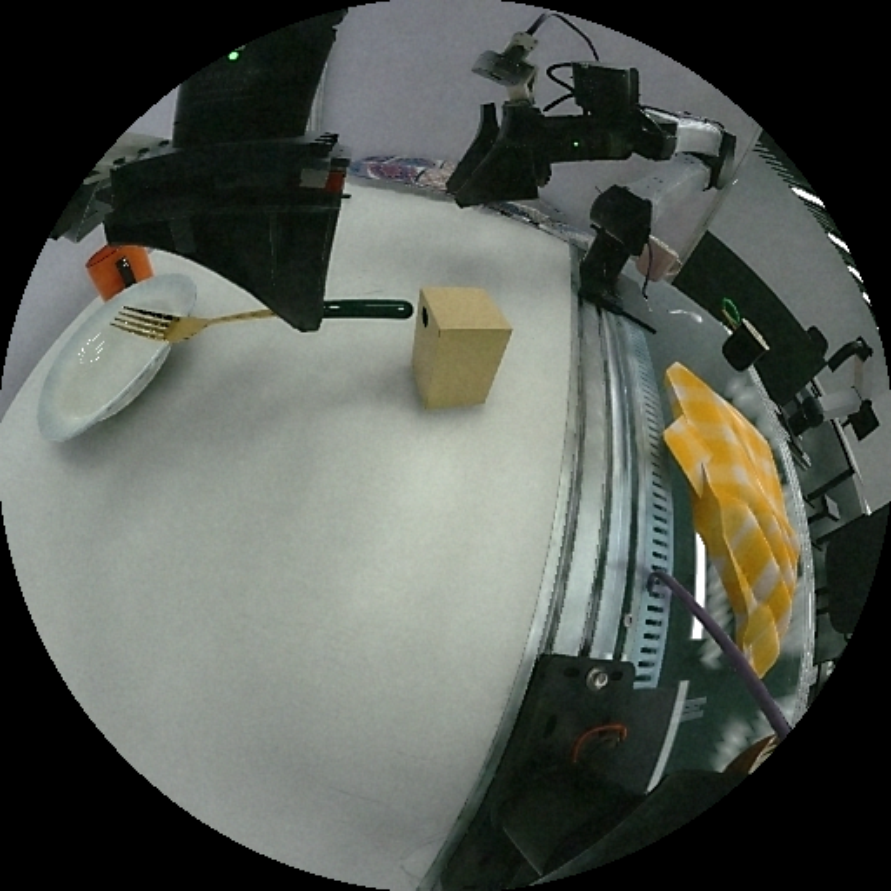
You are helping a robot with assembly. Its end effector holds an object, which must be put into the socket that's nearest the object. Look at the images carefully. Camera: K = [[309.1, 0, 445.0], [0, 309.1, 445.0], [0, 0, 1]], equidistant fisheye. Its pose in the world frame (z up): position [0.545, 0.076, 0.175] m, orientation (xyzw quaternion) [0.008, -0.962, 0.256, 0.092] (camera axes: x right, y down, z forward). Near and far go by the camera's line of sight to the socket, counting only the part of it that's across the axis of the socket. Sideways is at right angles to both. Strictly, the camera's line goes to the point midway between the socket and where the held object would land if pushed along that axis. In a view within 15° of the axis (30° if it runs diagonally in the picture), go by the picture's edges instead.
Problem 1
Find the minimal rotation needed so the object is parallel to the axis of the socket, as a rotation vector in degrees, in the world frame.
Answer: [-1, 5, 0]
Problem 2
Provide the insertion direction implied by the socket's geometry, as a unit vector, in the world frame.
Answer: [-0.97, -0.23, 0.00]
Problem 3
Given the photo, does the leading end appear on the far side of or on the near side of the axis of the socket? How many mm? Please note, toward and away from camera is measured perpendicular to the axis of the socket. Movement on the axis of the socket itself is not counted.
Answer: Hard to tell from this view: somewhere between 10.0 mm to the near side and 8.0 mm to the far side. A closer look or another angle would help.
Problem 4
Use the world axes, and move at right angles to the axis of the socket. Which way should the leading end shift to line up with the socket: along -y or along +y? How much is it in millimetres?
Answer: -y, 0.1 mm
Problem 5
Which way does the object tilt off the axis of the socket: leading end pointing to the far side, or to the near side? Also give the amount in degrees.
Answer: far side, 3°
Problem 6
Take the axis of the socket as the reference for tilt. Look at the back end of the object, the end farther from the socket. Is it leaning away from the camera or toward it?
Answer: Toward it
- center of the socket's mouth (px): x=424, y=317
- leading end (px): x=413, y=310
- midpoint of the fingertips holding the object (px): x=294, y=316
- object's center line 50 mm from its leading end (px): x=329, y=309
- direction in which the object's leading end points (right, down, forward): [0.93, -0.08, 0.36]
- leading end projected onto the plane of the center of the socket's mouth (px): x=426, y=309
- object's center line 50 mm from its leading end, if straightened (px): x=329, y=316
